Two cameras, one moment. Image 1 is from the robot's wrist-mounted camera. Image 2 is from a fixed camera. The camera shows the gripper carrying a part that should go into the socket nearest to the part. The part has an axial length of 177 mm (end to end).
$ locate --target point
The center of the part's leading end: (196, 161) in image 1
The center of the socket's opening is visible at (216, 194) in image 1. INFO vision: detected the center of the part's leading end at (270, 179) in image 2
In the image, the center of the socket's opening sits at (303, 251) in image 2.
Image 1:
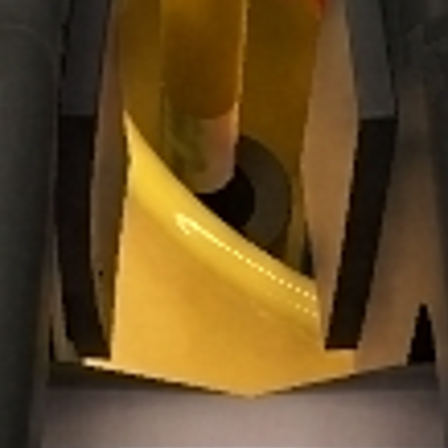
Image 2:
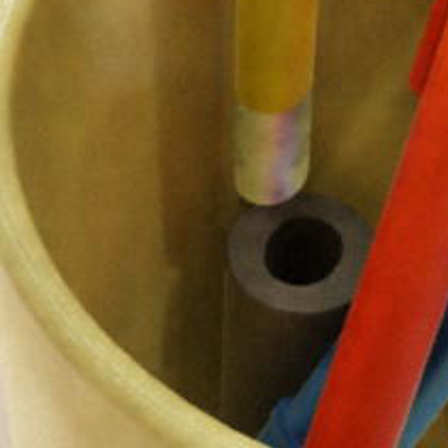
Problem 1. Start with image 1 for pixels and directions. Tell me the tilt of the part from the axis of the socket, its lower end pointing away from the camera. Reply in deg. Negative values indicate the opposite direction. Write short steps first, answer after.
If it were straight, the part would be seen about 31° from end-on
It's seen about 31° from end-on
Its tail end leans 31 - 31 = 0°
Answer: 0
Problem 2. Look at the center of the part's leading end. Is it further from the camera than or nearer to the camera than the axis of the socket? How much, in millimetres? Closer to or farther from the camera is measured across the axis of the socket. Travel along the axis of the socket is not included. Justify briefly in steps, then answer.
Image 1: lower end at (196, 161), socket at (216, 194)
Image 2: lower end at (270, 179), socket at (303, 251)
Let g be the gap along the axis, d the offset away from image 1's camera, and s the offset to the right in image 1
s ≈ -2.4 mm
In image 1 it looks 3.1 mm out along the axis: 0.51 g + 0.86 d + 0.01 s = 3.1
In image 2 it looks -4.0 mm across the axis (right is positive): 0.81 d + 0.58 s = -4.0
Solving: g = 11.6 mm, d = -3.2 mm
Answer: 3.2 mm nearer
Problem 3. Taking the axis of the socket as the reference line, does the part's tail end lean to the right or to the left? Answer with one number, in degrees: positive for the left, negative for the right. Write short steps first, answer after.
Lower end at (196, 161)
20 mm back along its center line: (201, 51)
If it were straight, that would be at (203, 50)
The difference has a component of 2.1 px to the left
At about 10.53 px/mm, that's 2.1 / 10.53 = 0.2 mm
Its tail end leans asin(0.2 / 20) = 1° that way, so its lower end points to the right
Answer: 1
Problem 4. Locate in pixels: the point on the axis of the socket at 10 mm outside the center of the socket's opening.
(220, 144)
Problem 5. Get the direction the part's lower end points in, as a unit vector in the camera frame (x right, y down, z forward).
[-0.06, 0.68, 0.73]
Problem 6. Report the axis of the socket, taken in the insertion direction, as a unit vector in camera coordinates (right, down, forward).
[-0.07, 0.69, 0.72]
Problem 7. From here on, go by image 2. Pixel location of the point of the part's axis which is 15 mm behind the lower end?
(273, 81)
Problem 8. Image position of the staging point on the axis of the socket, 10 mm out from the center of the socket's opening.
(308, 192)
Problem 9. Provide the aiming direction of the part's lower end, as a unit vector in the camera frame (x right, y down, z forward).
[-0.05, 0.63, 0.77]
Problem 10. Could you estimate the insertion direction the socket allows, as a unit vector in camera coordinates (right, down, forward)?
[-0.06, 0.63, 0.77]
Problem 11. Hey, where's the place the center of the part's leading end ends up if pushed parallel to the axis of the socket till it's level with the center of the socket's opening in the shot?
(266, 248)
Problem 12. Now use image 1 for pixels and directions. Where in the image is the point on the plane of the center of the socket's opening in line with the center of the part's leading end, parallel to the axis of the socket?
(193, 219)
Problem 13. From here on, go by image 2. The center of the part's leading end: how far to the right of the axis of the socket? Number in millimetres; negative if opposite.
-4.0
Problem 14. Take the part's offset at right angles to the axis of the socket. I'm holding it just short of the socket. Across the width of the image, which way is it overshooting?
To the left.
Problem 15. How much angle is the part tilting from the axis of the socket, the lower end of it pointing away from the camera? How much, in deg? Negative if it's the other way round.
0
